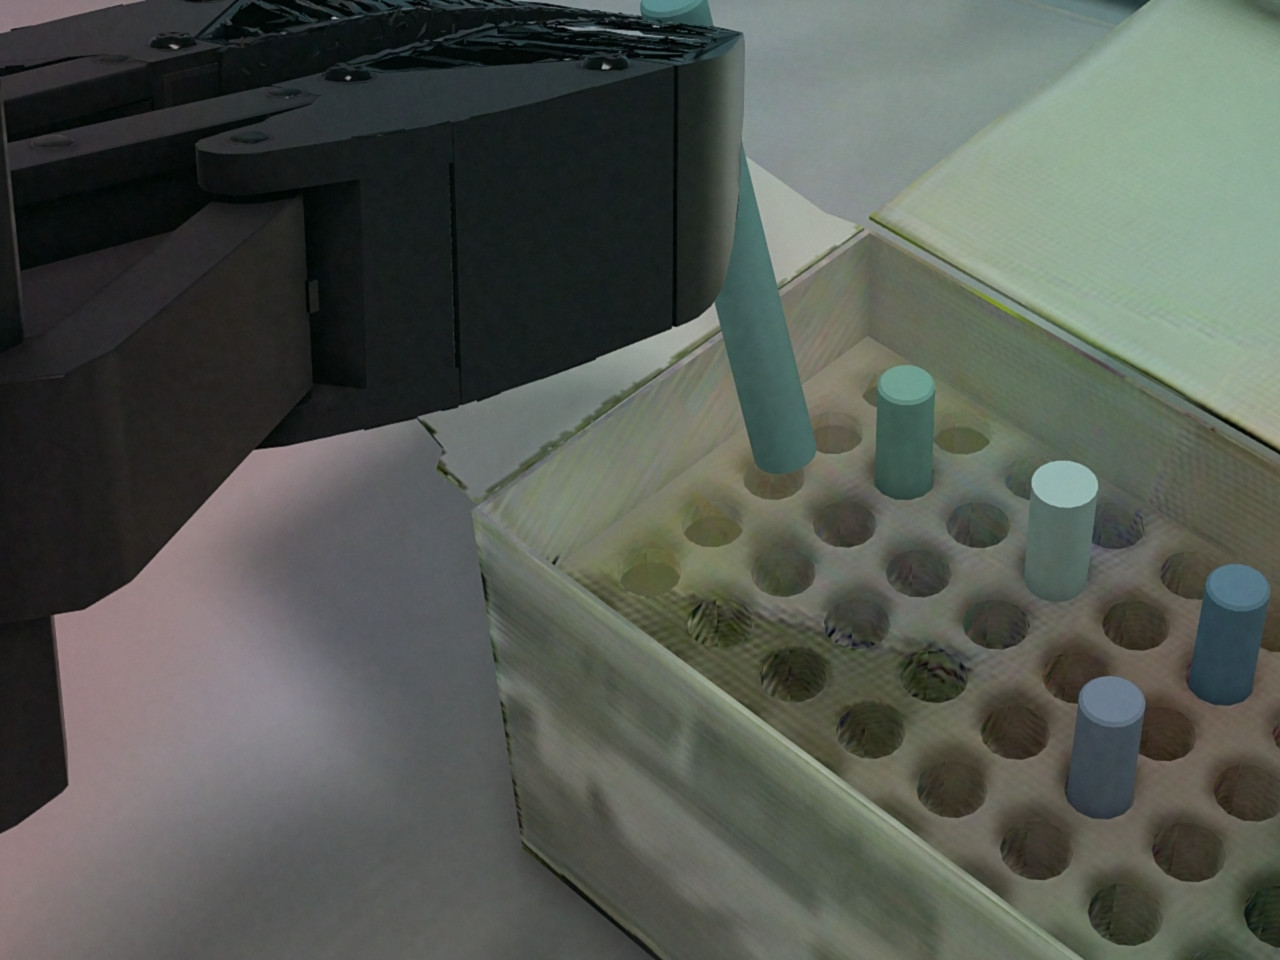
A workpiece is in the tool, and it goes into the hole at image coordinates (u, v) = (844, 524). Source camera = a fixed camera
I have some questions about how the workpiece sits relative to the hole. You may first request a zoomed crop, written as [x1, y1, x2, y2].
[500, 280, 910, 690]
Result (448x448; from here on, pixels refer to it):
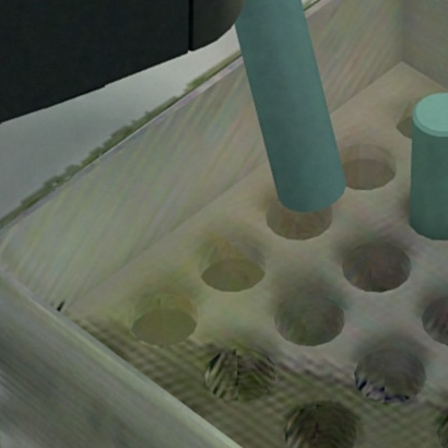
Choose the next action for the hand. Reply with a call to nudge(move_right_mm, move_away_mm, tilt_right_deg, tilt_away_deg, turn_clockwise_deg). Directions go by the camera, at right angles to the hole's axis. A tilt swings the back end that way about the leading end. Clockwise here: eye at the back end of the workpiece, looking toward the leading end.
nudge(8.1, 1.1, 10, -5, 0)
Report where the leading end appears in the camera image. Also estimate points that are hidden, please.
[311, 189]
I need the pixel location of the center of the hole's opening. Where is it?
[376, 267]
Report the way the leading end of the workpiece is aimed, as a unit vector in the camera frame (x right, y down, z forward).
[0.23, 0.75, 0.62]
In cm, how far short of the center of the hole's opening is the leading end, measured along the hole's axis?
1.52 cm
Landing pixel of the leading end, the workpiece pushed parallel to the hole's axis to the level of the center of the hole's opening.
[313, 273]
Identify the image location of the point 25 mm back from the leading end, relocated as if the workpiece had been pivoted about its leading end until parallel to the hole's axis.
[309, 37]
